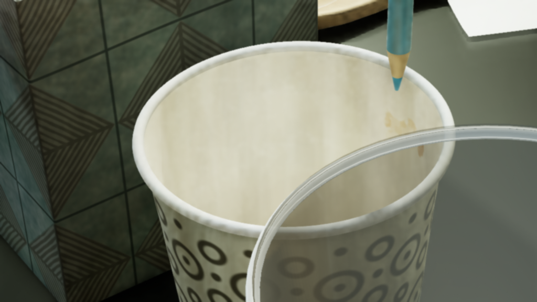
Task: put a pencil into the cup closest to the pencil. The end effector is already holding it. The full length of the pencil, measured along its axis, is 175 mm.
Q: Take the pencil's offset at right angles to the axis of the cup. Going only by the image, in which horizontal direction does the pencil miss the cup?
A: Rightward
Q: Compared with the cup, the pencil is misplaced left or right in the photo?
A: Right
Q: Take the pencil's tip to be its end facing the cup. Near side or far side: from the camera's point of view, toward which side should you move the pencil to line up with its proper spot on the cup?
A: Near side
